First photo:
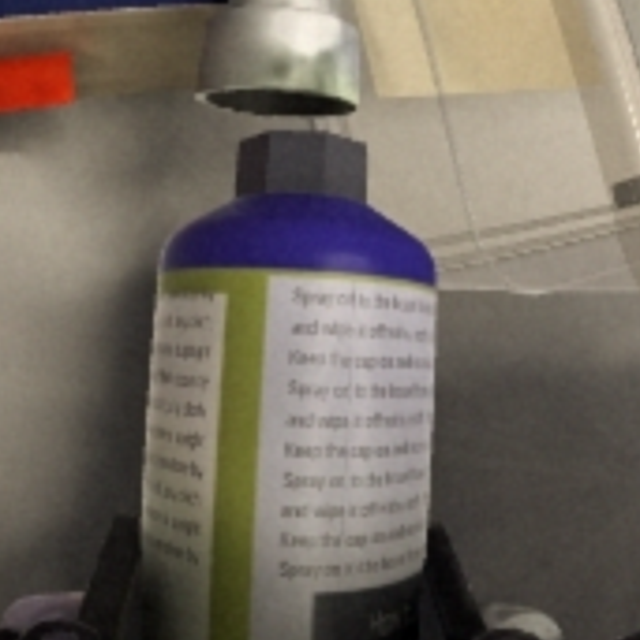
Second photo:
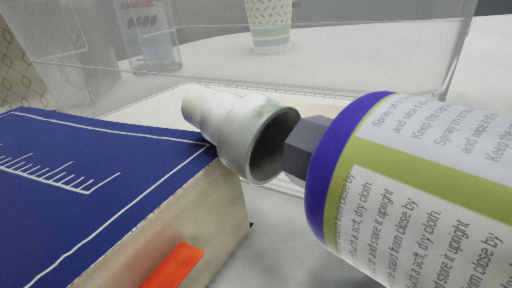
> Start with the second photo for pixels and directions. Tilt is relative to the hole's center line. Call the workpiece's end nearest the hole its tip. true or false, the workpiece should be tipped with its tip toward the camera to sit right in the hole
true

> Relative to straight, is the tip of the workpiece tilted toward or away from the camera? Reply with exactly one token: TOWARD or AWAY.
AWAY

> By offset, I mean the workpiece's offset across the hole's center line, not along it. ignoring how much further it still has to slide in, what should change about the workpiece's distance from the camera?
make it closer

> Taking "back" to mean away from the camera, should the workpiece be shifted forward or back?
forward

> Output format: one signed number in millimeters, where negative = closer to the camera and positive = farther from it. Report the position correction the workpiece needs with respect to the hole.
-5

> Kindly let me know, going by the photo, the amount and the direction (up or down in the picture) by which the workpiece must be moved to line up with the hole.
Down, 4 mm

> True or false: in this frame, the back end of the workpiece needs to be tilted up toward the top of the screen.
False

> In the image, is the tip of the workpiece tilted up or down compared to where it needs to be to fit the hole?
down

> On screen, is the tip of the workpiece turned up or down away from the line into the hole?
down
